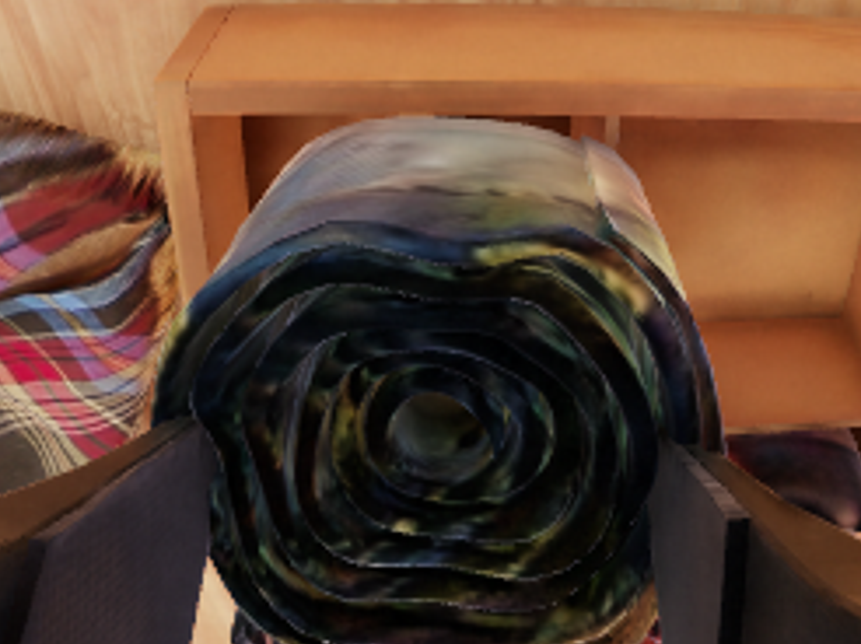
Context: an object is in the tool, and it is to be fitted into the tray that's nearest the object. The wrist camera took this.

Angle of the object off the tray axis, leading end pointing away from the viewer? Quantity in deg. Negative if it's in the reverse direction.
9
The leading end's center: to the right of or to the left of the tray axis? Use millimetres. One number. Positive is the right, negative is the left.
11.9
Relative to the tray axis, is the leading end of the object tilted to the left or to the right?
Right
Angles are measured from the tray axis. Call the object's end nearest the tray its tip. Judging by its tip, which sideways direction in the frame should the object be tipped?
Left
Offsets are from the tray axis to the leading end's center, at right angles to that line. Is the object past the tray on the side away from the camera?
No
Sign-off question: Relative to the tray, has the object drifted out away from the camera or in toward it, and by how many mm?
In toward the camera, 2.9 mm
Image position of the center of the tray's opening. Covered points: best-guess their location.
x=399, y=290
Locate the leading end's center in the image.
x=457, y=308
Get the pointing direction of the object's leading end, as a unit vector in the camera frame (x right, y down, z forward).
[0.04, -0.33, 0.94]
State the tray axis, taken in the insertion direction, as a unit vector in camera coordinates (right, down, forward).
[-0.03, -0.48, 0.88]
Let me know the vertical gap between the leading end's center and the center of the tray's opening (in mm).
10.3
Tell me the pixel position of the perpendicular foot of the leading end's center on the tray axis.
x=398, y=319
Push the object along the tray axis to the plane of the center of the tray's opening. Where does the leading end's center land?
x=457, y=280
